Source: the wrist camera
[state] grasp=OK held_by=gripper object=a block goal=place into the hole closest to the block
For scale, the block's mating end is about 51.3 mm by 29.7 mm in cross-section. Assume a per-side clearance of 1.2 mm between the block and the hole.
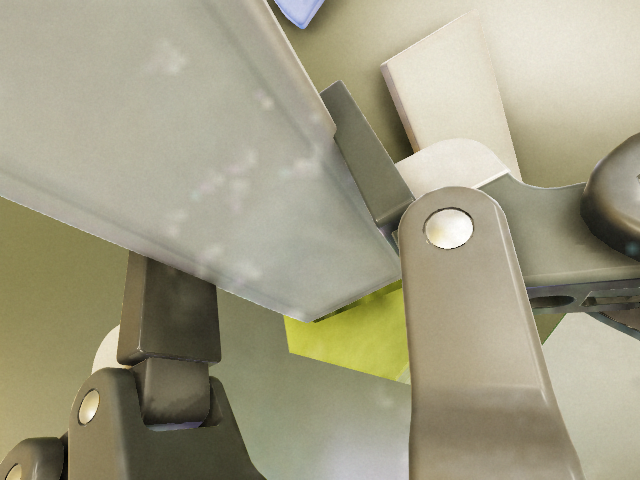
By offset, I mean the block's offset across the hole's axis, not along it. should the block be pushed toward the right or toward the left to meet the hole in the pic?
toward the right

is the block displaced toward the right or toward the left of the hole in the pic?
toward the left

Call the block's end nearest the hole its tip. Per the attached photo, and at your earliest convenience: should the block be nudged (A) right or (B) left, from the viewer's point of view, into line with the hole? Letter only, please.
A

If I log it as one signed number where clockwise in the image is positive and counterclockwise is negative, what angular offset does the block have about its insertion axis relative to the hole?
-3°

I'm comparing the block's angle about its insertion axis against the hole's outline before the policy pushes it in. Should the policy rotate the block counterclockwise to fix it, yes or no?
No.

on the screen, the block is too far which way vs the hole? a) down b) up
a

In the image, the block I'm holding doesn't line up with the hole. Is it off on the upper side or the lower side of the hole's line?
lower
